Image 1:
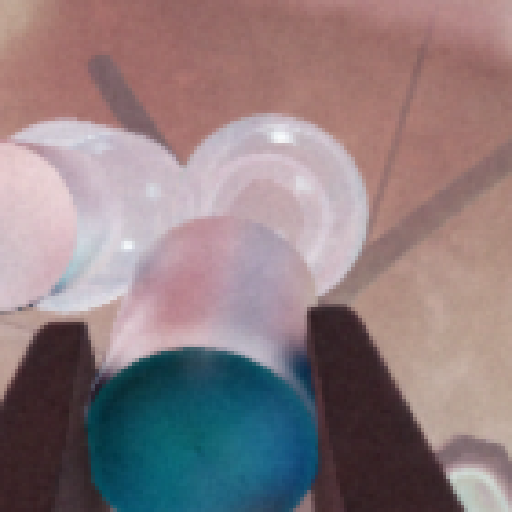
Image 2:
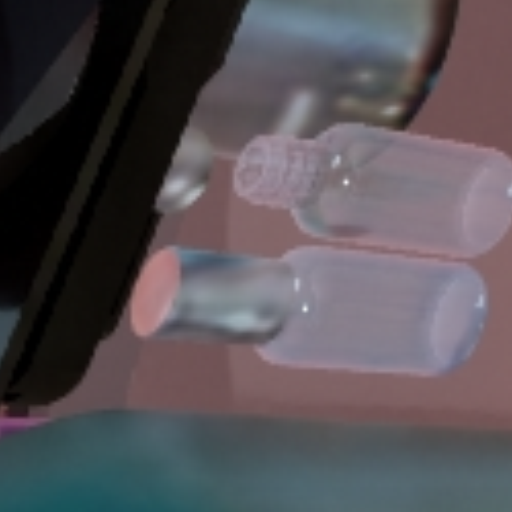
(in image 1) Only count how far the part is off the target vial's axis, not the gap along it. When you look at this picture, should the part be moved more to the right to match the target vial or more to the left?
right

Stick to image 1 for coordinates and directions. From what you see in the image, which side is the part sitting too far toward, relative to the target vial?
The left

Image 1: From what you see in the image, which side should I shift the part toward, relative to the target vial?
The right

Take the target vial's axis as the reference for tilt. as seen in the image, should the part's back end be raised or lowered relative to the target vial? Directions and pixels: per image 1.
it should be raised.

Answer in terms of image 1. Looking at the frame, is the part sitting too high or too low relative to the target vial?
Too low

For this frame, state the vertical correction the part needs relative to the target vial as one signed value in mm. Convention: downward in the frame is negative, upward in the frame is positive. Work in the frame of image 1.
+6.4 mm

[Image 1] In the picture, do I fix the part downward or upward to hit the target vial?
Fix it upward in the picture.
